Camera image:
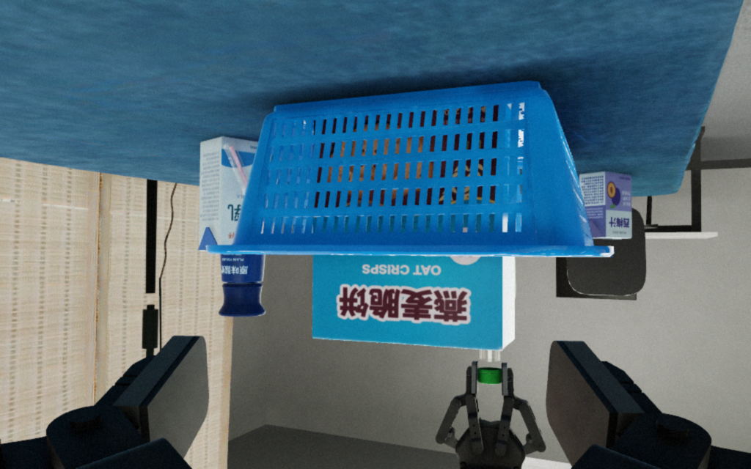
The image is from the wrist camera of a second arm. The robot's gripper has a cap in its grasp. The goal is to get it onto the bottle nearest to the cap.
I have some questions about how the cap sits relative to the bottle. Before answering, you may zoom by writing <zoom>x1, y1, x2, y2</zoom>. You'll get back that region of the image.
<zoom>450, 320, 550, 420</zoom>
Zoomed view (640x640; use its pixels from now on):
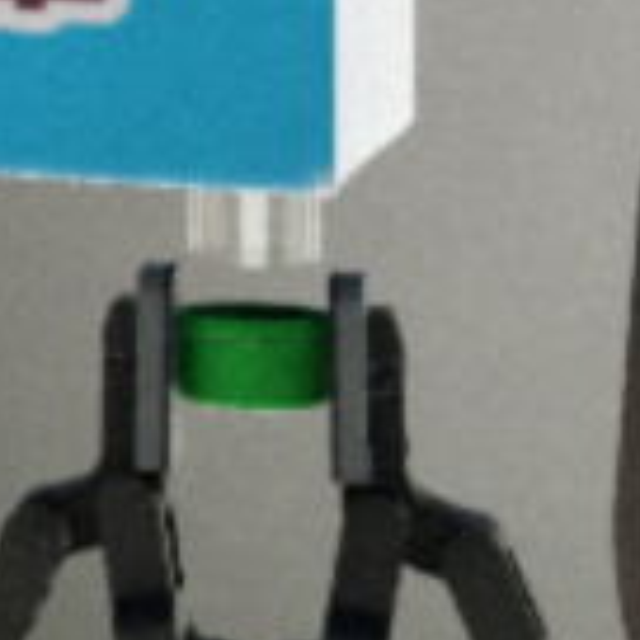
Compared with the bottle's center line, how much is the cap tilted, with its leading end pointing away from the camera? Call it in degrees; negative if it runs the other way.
4
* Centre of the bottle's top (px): (253, 255)
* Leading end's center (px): (253, 311)
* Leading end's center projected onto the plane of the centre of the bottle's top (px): (253, 254)
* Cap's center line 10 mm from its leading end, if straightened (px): (253, 363)
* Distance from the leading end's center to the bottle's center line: 1.6 mm
